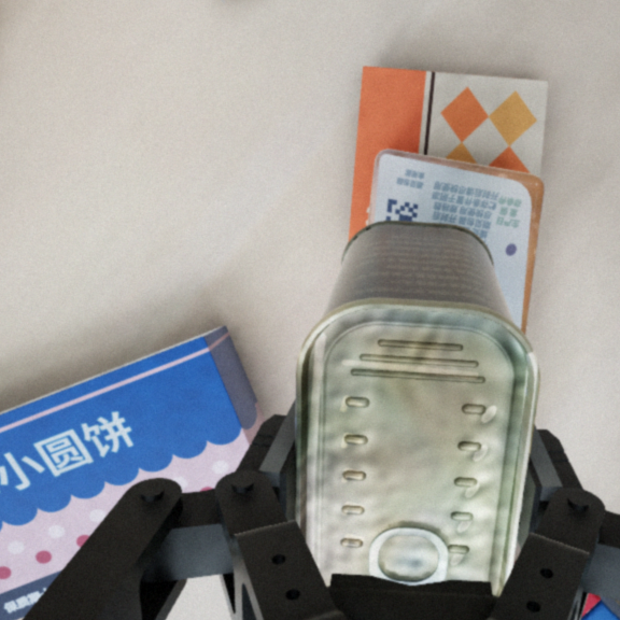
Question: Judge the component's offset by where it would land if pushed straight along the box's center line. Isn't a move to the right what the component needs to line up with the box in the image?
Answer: Yes
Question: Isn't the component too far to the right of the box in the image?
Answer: No
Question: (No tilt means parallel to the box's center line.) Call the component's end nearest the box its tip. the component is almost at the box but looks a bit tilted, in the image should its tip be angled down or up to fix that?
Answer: its tip should be angled down.
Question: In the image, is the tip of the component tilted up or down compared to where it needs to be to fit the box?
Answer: up
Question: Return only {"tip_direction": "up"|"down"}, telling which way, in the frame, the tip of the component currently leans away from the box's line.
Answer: {"tip_direction": "up"}
